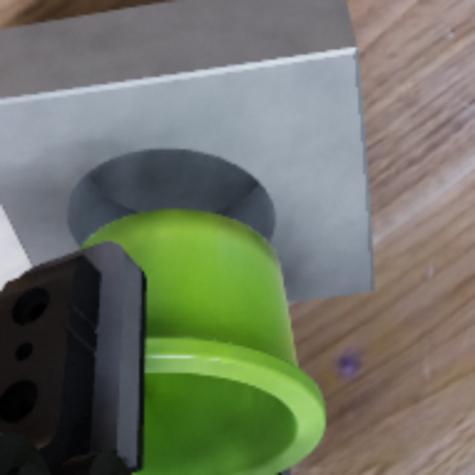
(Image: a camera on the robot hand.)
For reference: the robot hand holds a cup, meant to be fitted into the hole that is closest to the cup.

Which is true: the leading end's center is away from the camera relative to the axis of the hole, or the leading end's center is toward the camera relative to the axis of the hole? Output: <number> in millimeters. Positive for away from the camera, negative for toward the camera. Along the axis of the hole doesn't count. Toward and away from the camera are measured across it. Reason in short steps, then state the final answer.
Leading end at (177, 276), hole at (170, 223)
Gap along the axis ≈ 16.1 mm
Pushed straight in, it lands at (180, 214)
Its miss has a component of 9.2 px toward the camera
Scale that way ≈ 3.14 px/mm
Offset = 9.2 / 3.14 = 2.9 mm
So: -2.9
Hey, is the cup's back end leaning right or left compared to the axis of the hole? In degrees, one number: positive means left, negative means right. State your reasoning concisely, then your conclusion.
Leading end at (177, 276)
30 mm back along its center line: (172, 411)
If it were straight, that would be at (169, 411)
The difference has a component of 3.4 px right
At about 5.85 px/mm, that's 3.4 / 5.85 = 0.6 mm
Its back end leans asin(0.6 / 30) = 1° that way, so its leading end points left
So: -1
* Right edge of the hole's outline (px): (275, 227)
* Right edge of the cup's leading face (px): (280, 278)
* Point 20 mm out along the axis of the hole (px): (165, 300)
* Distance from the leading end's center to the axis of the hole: 3.5 mm
